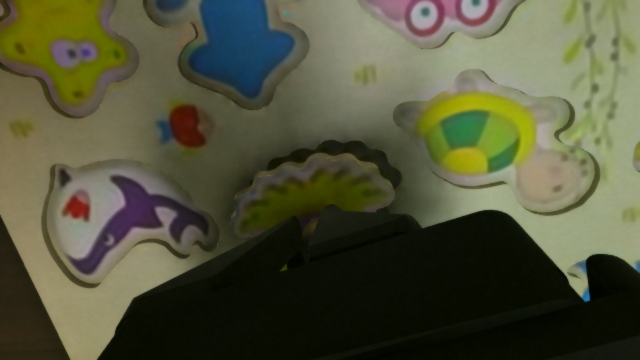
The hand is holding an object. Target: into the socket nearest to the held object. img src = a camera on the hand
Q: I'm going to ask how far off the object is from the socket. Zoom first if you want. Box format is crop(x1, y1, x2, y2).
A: crop(170, 80, 450, 360)
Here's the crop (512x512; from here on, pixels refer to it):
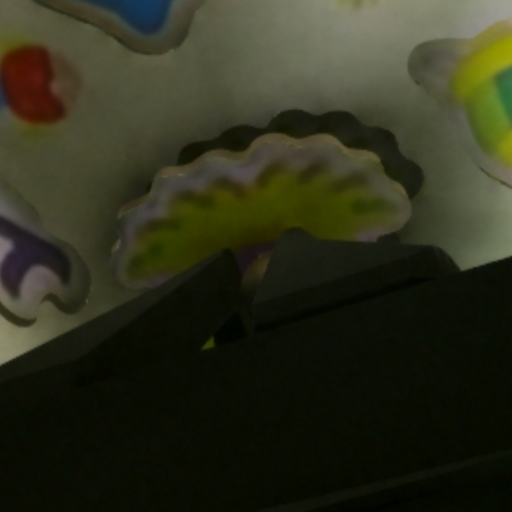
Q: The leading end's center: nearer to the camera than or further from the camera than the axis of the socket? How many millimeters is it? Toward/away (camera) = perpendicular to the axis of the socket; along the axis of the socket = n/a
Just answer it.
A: 1 mm further
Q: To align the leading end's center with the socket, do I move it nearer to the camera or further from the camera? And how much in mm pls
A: 1 mm nearer
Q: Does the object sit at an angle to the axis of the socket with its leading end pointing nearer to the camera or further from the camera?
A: Nearer
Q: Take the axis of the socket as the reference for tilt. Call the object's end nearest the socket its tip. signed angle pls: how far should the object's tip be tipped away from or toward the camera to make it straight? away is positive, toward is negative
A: +10°
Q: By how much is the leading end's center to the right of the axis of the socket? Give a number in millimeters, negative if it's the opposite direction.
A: -4
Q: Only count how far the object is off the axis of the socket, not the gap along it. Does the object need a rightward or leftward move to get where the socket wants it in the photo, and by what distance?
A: Rightward, 4 mm
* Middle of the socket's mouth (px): (284, 238)
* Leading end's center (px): (265, 255)
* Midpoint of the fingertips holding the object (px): (269, 268)
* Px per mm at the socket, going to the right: 4.8
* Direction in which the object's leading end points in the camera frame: [-0.06, -0.50, 0.86]
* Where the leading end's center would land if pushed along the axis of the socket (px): (265, 241)
